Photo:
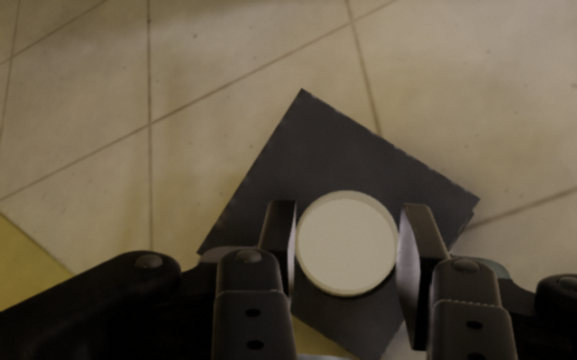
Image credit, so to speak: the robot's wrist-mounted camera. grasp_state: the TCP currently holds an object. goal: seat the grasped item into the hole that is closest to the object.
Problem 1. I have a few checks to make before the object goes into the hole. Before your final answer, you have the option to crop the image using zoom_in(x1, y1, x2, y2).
zoom_in(230, 170, 410, 350)
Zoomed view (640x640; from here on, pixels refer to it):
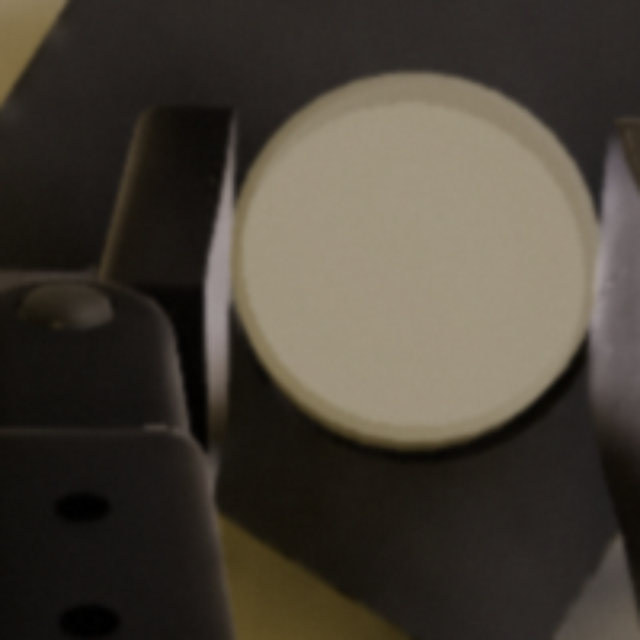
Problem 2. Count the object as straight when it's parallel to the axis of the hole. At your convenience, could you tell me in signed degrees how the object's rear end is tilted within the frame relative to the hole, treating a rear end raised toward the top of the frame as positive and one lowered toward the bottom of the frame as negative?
+9°
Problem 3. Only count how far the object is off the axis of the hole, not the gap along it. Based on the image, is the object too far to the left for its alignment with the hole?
Yes
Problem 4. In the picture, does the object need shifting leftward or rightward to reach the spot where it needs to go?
It needs shifting rightward.
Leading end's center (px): [410, 273]
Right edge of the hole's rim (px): [607, 273]
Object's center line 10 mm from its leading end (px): [413, 257]
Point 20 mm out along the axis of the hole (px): [429, 282]
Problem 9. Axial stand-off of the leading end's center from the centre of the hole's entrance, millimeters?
Unclear when looking along the axis: probably 0 to 20 mm. A look from the side would settle it.
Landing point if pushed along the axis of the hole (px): [407, 271]
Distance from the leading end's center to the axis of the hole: 0.8 mm
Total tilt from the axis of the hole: 9°
